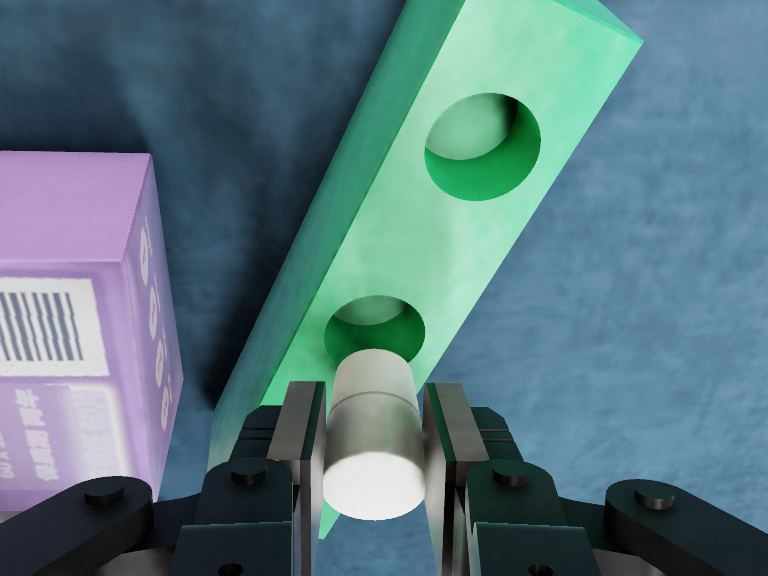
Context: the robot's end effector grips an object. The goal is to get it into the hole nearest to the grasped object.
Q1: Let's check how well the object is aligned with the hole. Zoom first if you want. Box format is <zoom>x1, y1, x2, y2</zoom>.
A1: <zoom>210, 240, 530, 560</zoom>
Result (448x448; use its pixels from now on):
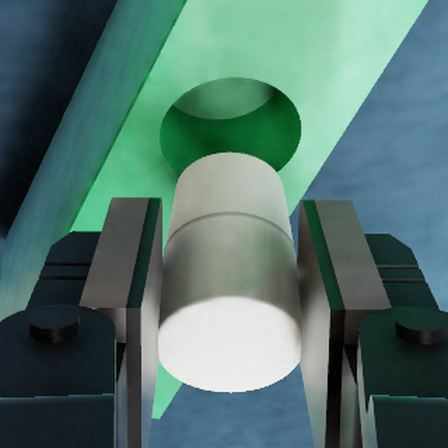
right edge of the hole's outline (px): (301, 125)
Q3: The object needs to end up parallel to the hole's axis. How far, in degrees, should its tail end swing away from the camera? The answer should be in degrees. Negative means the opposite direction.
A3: -2
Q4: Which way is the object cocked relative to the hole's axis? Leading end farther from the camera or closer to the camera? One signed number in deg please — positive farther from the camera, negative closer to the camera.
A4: -2
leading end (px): (229, 190)
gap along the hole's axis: 3.6 mm
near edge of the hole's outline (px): (223, 78)
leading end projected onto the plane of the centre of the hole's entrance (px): (227, 175)
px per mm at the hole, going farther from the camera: 5.1
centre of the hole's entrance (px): (230, 135)
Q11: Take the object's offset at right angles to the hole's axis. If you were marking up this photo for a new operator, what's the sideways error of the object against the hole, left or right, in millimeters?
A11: Left, 1.4 mm
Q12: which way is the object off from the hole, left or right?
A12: left
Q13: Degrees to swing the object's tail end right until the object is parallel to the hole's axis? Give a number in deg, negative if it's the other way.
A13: 5
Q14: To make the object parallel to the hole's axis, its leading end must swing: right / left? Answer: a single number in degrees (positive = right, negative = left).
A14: -5
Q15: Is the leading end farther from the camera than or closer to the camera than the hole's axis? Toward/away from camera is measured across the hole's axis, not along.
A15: farther
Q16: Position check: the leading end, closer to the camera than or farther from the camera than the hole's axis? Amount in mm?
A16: 8.0 mm farther
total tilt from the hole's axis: 6°
